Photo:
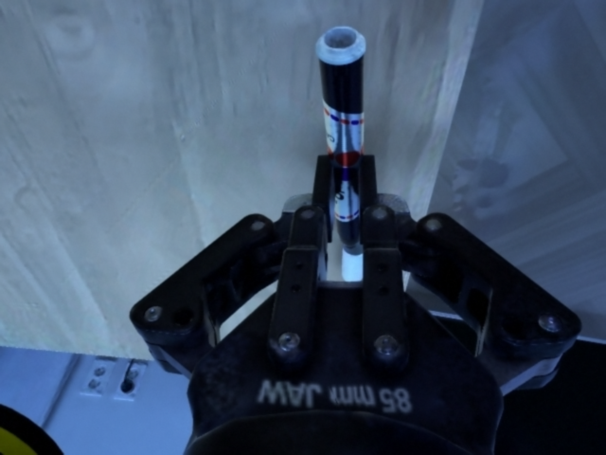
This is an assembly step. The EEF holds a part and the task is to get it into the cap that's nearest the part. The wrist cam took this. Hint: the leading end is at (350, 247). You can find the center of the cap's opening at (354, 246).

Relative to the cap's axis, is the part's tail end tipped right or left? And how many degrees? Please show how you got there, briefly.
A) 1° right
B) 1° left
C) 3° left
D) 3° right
Leading end at (350, 247)
50 mm back along its center line: (348, 199)
If it were straight, that would be at (355, 182)
The difference has a component of 5.5 px left
At about 1.98 px/mm, that's 5.5 / 1.98 = 2.8 mm
Its tail end leans asin(2.8 / 50) = 3° that way, so its leading end points right
So: C

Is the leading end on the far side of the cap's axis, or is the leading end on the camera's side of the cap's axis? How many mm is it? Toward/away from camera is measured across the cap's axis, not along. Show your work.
Leading end at (350, 247), cap at (354, 246)
Gap along the axis ≈ 1.7 mm
Pushed straight in, it lands at (350, 249)
Its miss has a component of 3.4 px towards the camera
Scale that way ≈ 1.23 px/mm
Offset = 3.4 / 1.23 = 2.8 mm
So: camera's side, 2.8 mm

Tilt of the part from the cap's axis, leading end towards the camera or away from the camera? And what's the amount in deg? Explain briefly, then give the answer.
If it were straight, the part would be seen about 42° from end-on
It's seen about 29° from end-on
Its tail end leans 42 - 29 = 13° towards the camera, so its leading end points away from the camera
So: away, 13°

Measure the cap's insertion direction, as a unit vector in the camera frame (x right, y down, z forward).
[0.03, 0.71, 0.71]

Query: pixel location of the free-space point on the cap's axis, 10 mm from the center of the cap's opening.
(355, 235)

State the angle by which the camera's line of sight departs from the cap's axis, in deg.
43°

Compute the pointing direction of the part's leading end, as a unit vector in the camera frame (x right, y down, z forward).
[0.12, 0.52, 0.85]

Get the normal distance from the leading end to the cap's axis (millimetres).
3.7 mm
